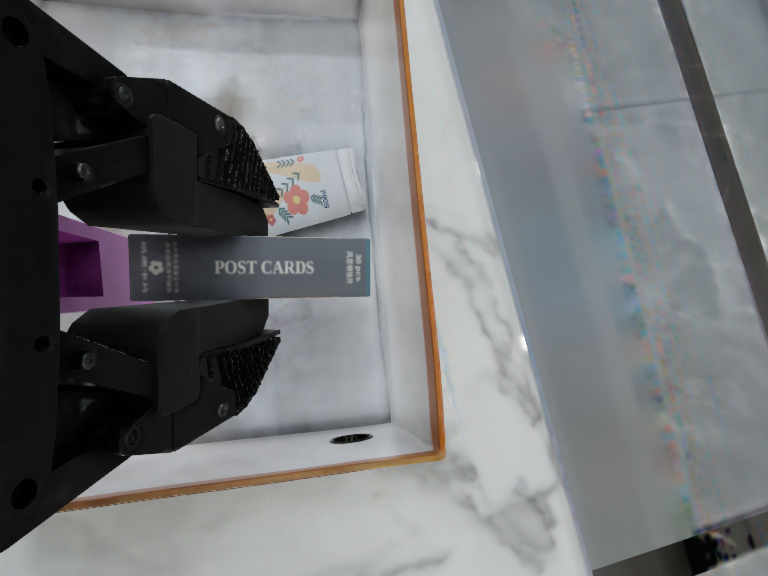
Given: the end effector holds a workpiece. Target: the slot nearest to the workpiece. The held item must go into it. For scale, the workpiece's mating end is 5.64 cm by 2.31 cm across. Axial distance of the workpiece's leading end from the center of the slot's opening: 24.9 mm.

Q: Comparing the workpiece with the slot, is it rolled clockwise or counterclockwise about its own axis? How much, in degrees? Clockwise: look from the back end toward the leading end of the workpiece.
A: 3° counterclockwise
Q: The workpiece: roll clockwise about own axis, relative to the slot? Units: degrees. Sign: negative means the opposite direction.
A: -3
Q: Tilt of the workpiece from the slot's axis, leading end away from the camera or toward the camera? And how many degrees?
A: 8° toward
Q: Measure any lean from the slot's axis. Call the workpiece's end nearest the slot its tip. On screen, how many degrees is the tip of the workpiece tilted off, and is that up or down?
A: 4°, up
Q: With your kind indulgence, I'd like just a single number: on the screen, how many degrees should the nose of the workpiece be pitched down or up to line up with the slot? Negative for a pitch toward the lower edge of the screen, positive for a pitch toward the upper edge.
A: -4°
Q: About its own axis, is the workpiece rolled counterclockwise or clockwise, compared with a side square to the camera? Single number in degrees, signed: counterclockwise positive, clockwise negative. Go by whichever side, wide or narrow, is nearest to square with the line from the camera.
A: 0
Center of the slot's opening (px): [70, 264]
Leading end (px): [141, 267]
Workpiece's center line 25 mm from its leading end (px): [209, 267]
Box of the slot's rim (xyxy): [24, 221, 103, 297]
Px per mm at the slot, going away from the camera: 1.2
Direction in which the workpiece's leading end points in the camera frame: [-0.95, 0.02, -0.33]
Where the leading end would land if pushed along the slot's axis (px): [72, 272]
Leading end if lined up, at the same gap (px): [140, 260]
